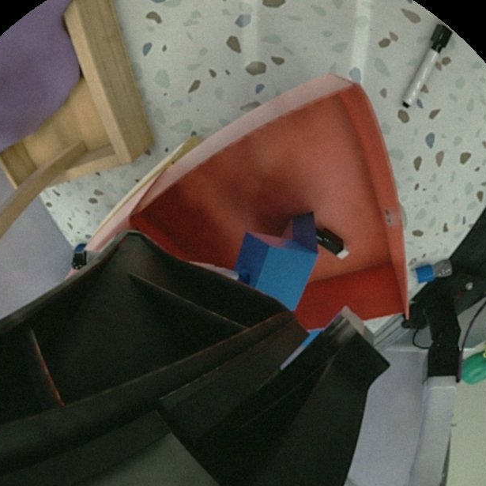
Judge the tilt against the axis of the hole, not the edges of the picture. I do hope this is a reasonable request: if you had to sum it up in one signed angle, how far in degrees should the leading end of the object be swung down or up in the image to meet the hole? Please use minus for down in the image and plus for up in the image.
+2°

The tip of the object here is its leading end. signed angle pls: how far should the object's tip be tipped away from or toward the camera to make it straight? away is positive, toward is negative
-13°

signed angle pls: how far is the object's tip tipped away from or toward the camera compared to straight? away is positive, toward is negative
+13°

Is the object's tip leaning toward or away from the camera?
It's leaning away from the camera.

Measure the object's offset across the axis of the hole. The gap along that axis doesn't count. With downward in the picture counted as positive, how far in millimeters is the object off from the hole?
-1.9 mm

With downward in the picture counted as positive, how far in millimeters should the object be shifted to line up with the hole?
+1.9 mm
